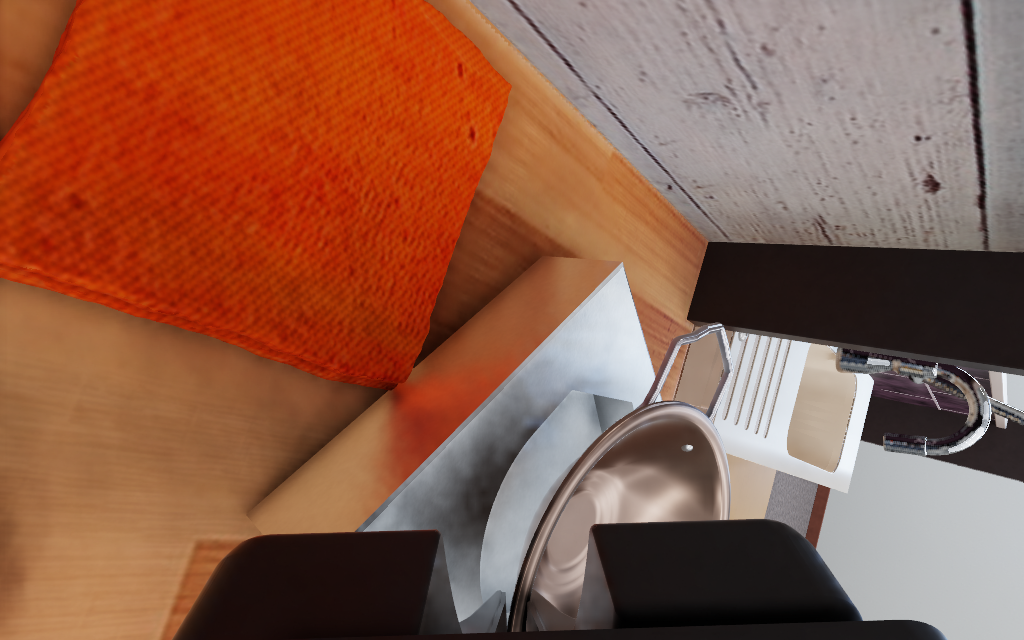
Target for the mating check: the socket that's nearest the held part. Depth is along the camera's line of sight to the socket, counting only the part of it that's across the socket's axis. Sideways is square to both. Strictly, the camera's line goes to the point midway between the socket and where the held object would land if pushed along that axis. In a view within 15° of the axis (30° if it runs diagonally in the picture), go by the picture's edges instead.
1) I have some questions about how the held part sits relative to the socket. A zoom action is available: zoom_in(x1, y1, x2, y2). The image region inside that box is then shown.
zoom_in(290, 250, 680, 640)
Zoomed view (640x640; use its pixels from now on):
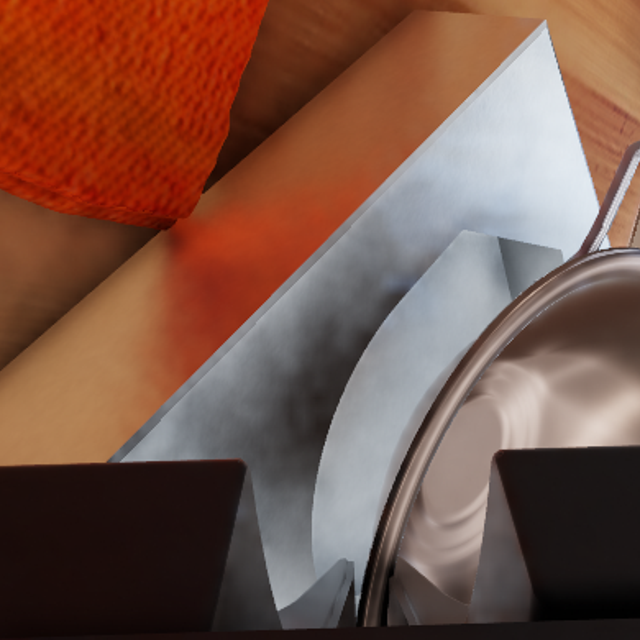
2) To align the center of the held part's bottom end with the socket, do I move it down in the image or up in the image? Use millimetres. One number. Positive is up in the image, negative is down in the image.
+3.9
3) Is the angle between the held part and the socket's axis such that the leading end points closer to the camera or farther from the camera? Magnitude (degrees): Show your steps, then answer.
If it were straight, the held part would be seen about 58° from end-on
It's seen about 54° from end-on
Its rear end leans 58 - 54 = 4° closer to the camera, so its leading end points farther from the camera
Answer: farther, 4°
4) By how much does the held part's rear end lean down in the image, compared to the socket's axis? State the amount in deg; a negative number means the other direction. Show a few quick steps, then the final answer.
Leading end at (460, 458)
10 mm back along its center line: (496, 479)
If it were straight, that would be at (498, 479)
The difference has a component of 1.3 px down in the image
At about 5.27 px/mm, that's 1.3 / 5.27 = 0.2 mm
Its rear end leans asin(0.2 / 10) = 1° that way, so its leading end points up in the image
Answer: +1
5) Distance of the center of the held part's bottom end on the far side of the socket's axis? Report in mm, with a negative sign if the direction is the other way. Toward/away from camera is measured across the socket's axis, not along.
-4.0
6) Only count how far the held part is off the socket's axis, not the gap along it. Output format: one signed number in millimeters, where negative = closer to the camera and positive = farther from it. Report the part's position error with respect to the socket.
-4.0
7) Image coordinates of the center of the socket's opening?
(464, 439)
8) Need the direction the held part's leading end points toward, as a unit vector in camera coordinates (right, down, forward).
[-0.64, -0.12, 0.75]
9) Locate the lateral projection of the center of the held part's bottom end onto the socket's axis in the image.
(477, 445)
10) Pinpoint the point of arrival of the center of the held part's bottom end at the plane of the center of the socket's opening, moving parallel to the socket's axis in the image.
(447, 452)
